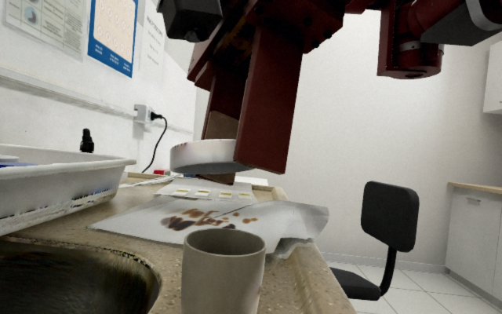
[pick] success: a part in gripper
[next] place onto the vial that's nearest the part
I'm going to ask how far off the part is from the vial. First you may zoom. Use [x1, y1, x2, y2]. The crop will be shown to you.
[140, 114, 340, 314]
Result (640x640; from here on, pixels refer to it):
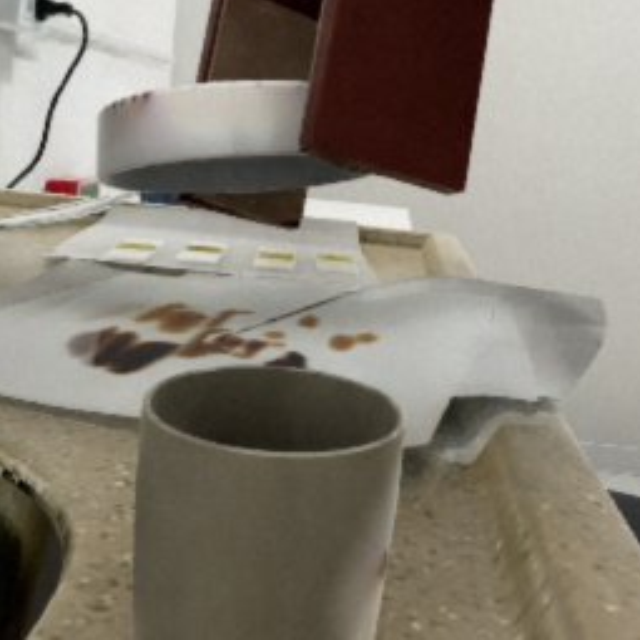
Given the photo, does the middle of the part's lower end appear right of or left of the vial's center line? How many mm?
Left, 8 mm
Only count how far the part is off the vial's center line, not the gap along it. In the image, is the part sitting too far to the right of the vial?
No
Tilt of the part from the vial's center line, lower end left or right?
Right
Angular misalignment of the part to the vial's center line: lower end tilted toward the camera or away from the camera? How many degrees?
Toward, 11.7°
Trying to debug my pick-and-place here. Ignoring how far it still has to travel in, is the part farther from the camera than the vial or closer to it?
Farther
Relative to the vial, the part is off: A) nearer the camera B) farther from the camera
B
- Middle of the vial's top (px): [276, 402]
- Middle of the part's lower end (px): [244, 176]
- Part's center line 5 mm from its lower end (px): [243, 144]
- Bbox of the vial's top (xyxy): [143, 363, 405, 454]
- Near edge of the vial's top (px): [276, 454]
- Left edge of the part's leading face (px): [98, 184]
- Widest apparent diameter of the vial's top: 263 px
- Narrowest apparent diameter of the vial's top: 89 px
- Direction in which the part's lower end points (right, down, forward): [0.06, 0.98, -0.17]
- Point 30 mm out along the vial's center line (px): [295, 203]
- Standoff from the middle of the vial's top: 33 mm
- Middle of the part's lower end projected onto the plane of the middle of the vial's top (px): [223, 393]
